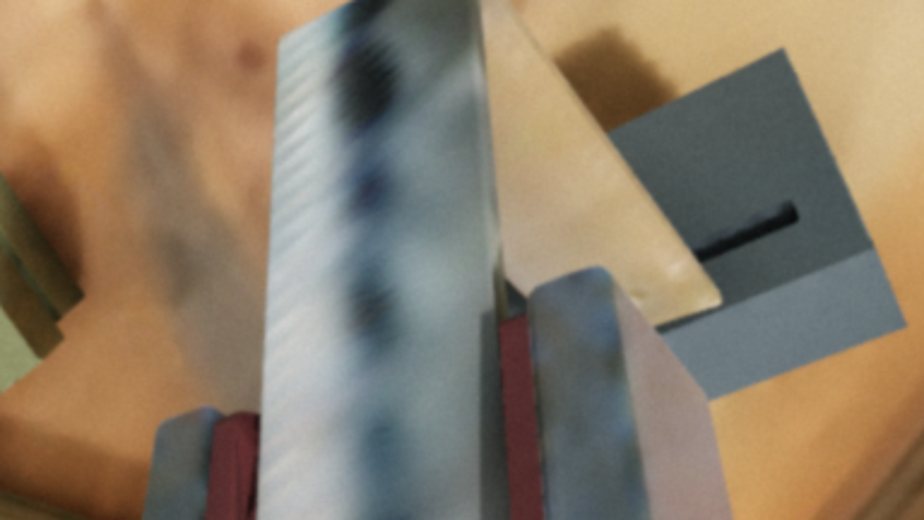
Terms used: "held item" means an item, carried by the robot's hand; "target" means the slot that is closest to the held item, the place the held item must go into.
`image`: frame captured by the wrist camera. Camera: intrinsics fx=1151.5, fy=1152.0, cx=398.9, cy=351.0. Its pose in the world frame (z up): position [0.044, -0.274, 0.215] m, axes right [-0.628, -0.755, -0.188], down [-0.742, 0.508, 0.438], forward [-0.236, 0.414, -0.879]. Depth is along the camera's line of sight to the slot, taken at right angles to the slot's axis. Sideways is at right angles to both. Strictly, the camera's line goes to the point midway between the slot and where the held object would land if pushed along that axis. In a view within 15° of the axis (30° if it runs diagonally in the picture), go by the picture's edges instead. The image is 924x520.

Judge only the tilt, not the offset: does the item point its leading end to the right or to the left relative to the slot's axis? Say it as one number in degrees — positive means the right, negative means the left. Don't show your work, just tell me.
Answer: 1
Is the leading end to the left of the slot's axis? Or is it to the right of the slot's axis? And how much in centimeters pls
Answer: left, 1.30 cm
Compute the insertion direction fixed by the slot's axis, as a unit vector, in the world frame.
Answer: [-0.82, 0.14, -0.55]
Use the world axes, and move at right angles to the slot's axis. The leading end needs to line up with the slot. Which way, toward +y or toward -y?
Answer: -y
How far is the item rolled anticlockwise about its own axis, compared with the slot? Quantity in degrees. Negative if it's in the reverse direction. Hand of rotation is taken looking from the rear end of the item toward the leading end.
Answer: -6
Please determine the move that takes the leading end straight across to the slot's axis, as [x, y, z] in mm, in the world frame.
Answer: [4.3, -11.7, -9.4]
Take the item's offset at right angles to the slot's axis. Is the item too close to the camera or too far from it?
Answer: Too close
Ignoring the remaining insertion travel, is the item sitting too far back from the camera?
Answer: No.
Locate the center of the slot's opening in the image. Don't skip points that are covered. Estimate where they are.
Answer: (720,242)
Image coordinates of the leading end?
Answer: (647,322)
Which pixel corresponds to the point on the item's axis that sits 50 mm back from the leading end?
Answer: (447,75)
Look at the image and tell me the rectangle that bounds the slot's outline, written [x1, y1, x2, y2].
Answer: [644, 198, 800, 284]
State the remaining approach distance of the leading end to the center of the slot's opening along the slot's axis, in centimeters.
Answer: 0.59 cm
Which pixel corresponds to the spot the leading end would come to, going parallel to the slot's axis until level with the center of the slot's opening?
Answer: (663,343)
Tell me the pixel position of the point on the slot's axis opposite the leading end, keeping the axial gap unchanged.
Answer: (705,218)
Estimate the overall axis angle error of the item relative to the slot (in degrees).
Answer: 1°
